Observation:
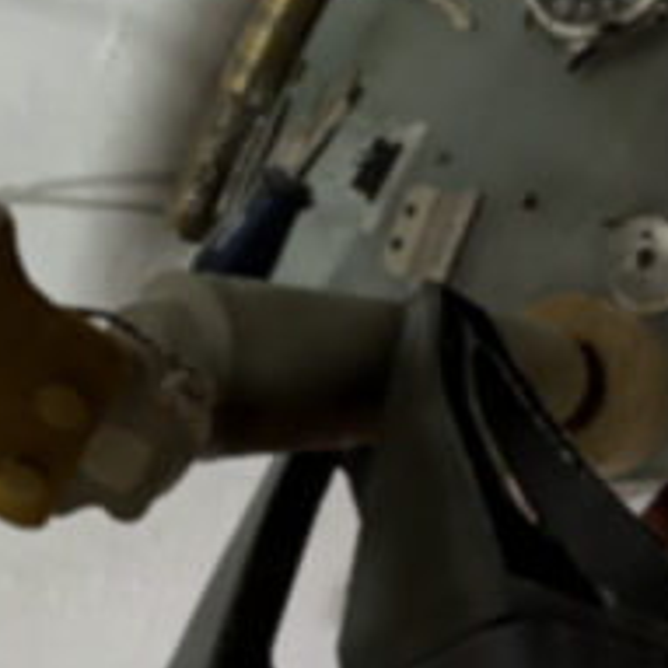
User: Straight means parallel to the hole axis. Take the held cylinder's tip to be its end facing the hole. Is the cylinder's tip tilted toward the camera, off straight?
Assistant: No.
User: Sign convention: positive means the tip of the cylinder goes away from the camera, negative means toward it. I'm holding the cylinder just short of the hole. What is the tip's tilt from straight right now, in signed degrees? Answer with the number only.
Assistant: 8
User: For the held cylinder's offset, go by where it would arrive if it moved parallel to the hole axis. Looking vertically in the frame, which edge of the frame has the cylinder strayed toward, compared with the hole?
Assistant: The top edge
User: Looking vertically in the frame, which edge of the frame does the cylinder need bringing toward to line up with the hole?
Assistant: The bottom edge
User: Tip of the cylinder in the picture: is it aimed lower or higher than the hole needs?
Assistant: higher
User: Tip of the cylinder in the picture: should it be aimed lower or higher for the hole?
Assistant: lower
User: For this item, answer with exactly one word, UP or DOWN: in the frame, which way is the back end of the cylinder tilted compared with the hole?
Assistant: DOWN
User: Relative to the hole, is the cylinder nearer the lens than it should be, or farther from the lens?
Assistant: Farther
